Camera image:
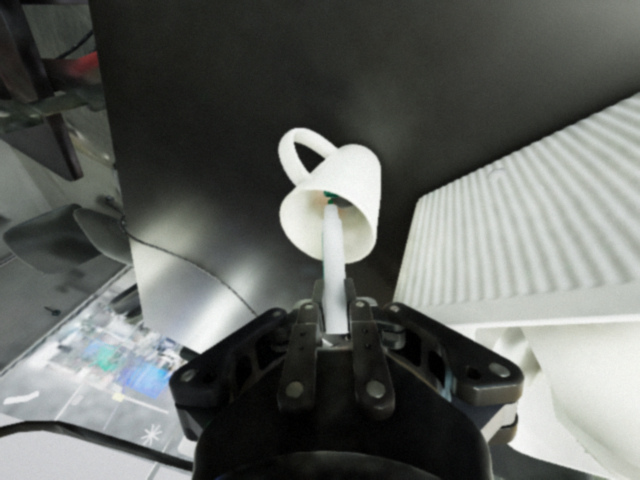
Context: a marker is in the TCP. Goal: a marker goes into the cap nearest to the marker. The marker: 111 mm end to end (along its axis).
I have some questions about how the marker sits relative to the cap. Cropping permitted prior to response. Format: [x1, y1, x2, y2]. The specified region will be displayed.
[280, 180, 380, 280]
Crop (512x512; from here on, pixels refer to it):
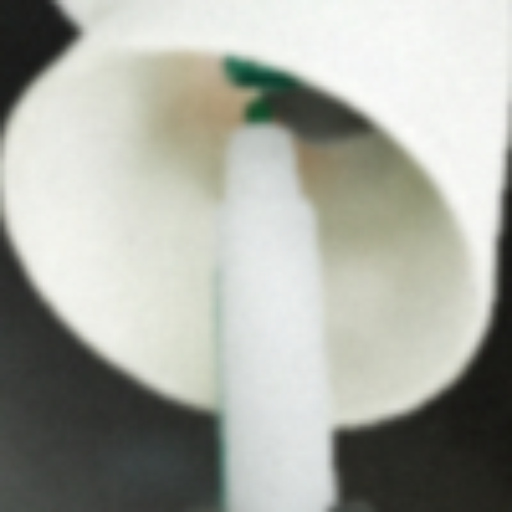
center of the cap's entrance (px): (268, 79)
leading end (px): (257, 101)
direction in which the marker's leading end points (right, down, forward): [-0.03, -0.95, 0.31]
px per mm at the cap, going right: 5.5
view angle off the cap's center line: 76 degrees
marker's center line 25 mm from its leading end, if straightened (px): (252, 241)
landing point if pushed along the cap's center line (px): (258, 73)

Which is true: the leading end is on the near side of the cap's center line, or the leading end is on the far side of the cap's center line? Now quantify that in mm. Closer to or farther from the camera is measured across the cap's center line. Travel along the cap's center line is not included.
Hard to tell from this view: somewhere between 9.0 mm to the near side and 6.0 mm to the far side. I'd look again from closer, or from another side.

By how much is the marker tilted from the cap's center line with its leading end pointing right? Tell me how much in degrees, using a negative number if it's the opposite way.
-4

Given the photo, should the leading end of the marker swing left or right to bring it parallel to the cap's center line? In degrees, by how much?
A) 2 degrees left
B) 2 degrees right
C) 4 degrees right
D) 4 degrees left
C

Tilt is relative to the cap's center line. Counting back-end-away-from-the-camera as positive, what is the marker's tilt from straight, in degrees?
-15 degrees

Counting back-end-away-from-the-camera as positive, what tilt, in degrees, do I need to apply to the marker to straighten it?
15 degrees

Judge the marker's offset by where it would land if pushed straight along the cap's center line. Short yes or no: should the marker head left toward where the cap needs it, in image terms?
No
